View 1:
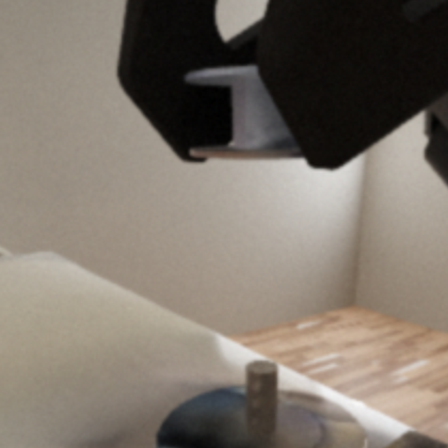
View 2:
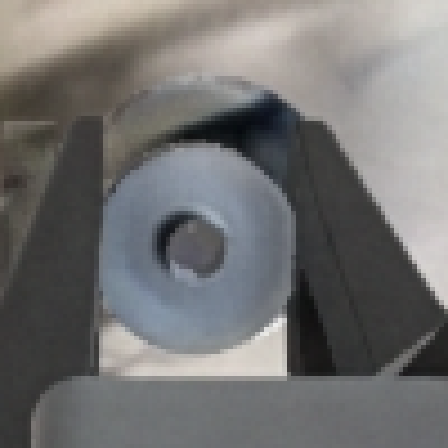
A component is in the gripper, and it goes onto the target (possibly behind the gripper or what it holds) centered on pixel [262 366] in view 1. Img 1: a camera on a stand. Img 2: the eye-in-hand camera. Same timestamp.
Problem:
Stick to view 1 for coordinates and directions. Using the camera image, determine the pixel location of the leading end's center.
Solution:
(272, 153)
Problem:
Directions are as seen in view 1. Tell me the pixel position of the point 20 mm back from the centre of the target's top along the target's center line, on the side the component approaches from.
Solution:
(263, 247)
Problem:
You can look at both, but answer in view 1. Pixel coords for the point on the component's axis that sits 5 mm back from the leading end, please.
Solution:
(272, 109)
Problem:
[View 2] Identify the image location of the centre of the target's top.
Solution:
(215, 230)
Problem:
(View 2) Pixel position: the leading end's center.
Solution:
(191, 239)
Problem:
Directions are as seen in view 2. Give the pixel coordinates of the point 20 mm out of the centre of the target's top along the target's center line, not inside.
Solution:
(233, 262)
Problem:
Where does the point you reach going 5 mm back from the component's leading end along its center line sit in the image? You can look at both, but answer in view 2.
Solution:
(195, 246)
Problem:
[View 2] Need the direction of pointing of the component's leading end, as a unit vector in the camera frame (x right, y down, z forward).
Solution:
[-0.07, 0.05, 1.00]
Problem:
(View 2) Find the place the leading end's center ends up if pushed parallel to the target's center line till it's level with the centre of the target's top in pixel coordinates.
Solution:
(168, 189)
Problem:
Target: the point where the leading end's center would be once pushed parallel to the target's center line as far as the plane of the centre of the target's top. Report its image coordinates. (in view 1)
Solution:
(268, 387)
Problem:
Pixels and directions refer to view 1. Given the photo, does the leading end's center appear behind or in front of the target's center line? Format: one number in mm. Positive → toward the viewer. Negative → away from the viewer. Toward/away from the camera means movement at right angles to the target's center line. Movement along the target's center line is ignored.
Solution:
8
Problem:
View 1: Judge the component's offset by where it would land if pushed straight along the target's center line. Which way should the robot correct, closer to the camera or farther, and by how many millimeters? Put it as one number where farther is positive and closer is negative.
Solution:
+8 mm
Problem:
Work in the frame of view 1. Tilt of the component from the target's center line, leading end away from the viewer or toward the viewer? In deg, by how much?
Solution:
3 degrees away
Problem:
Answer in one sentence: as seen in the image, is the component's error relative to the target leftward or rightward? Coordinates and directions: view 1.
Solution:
Its error is rightward.
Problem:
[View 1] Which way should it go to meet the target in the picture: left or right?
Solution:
Left
